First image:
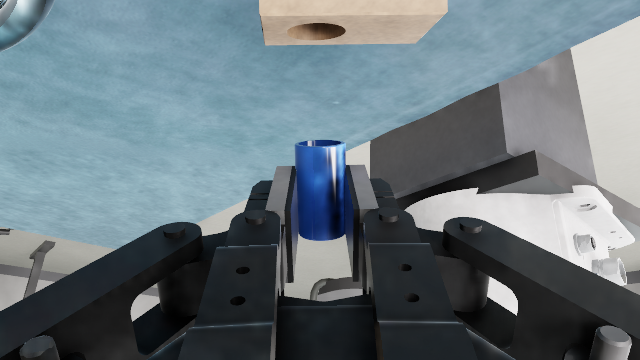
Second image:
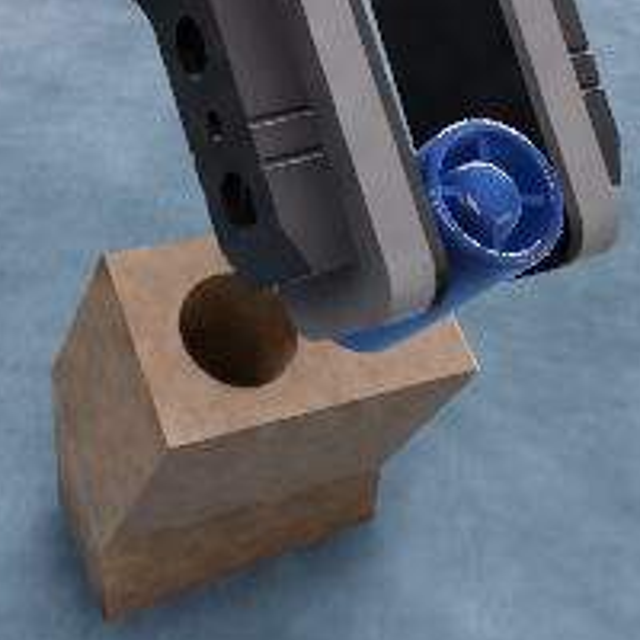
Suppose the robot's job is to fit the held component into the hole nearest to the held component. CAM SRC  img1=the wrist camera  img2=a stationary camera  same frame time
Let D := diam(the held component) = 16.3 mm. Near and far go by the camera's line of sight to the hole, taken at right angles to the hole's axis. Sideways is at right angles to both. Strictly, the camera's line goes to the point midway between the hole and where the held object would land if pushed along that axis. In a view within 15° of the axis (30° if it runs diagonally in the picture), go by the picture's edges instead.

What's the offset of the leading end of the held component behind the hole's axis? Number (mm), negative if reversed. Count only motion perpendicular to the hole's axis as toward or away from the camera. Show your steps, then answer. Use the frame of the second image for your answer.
The second image: leading end at (358, 284), hole at (239, 328)
The first image: leading end at (319, 143), hole at (315, 32)
Let g be the gap along the axis, d the offset away from the second image's camera, and s the offset to the right in the second image
s ≈ 9.1 mm
In the second image it looks 11.8 mm out along the axis: 0.53 g + 0.85 d - 0.04 s = 11.8
In the first image it looks 33.6 mm out along the axis: 0.96 g - 0.15 d + 0.23 s = 33.6
Solving: g = 31.9 mm, d = -5.6 mm
Answer: -5.6
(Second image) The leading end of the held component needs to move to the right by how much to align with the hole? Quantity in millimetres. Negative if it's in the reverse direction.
-9.1
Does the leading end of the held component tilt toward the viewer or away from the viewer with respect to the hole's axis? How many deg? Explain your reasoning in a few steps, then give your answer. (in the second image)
Leading end at (358, 284)
30 mm back along its center line: (496, 192)
If it were straight, that would be at (470, 138)
The difference has a component of 25.0 px toward the viewer
At about 7.35 px/mm, that's 25.0 / 7.35 = 3.4 mm
Its tail end leans asin(3.4 / 30) = 7° that way, so its leading end points away from the viewer
Answer: 7° away
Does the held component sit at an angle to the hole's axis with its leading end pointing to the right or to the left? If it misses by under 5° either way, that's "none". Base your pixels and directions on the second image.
Left
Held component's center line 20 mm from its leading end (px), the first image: (321, 203)
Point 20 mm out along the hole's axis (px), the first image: (318, 100)
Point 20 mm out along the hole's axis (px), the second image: (285, 257)
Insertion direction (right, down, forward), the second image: [-0.30, 0.59, 0.75]
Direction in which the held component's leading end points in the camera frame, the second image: [-0.37, 0.42, 0.83]
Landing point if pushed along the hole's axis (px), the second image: (272, 397)
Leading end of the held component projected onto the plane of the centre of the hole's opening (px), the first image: (316, 42)
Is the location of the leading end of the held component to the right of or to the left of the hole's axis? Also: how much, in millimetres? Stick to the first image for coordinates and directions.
0.1 mm right
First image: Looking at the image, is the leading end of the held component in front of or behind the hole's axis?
Behind
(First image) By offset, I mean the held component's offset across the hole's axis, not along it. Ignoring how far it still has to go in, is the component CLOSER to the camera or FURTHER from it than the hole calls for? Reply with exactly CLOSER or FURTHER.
FURTHER
